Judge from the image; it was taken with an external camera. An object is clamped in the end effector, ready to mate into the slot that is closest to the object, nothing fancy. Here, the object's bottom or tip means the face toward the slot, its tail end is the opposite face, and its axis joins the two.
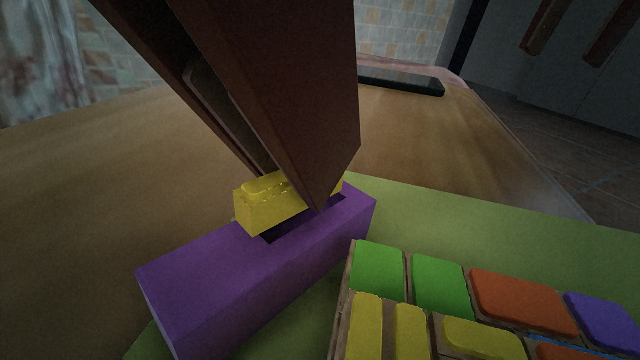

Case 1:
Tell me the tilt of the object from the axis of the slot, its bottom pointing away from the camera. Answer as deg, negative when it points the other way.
1
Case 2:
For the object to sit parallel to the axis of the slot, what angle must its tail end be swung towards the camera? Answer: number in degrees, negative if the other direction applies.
-1
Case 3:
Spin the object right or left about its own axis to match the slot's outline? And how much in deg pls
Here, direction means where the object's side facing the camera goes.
3 degrees right
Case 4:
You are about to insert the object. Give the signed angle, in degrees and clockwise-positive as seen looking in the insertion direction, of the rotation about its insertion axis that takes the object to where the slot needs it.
-3°
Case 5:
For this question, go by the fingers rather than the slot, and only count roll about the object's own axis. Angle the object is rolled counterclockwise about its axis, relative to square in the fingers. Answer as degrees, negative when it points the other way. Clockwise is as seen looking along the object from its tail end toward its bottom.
-13
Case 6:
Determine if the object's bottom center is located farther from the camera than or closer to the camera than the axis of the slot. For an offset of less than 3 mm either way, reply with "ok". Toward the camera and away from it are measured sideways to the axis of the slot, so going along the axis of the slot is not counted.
Closer
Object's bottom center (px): [293, 203]
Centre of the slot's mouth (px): [303, 210]
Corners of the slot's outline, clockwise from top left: [249, 226], [327, 185], [346, 197], [269, 244]
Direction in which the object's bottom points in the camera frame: [-0.10, 0.82, 0.56]
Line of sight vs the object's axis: 50 degrees
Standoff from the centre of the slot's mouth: 6.0 mm
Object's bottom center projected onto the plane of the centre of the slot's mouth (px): [292, 219]
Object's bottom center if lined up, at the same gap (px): [304, 195]
